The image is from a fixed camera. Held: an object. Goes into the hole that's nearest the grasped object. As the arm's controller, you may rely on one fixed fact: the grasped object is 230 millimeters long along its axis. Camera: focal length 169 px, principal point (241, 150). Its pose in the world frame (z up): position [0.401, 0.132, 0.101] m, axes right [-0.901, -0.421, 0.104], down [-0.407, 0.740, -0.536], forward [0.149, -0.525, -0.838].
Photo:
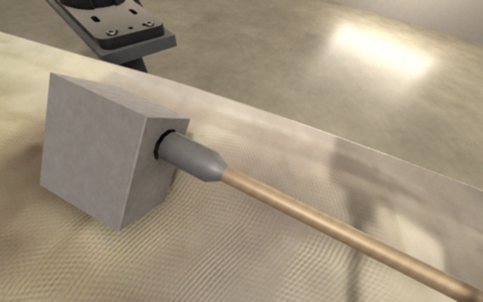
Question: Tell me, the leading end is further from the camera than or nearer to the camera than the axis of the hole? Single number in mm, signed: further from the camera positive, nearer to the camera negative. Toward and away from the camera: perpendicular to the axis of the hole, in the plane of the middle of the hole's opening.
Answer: 0
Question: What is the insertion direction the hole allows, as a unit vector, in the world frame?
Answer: [1.00, 0.00, 0.00]
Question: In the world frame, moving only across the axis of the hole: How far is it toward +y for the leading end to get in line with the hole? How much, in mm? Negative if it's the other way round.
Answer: 0
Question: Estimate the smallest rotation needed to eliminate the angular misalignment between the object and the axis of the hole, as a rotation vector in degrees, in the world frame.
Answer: [0, 0, 1]
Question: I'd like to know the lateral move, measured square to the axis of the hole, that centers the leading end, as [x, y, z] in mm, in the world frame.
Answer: [0.0, 0.2, 0.0]
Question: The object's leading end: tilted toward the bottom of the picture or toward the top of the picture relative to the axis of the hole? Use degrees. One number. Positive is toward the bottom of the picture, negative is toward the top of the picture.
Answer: -1
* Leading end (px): (169, 146)
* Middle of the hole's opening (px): (166, 145)
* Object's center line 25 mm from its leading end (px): (218, 170)
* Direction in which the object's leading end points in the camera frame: [-0.89, -0.42, 0.16]
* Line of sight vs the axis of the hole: 59°
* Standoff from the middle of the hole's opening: 1 mm
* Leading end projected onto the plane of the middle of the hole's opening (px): (167, 145)
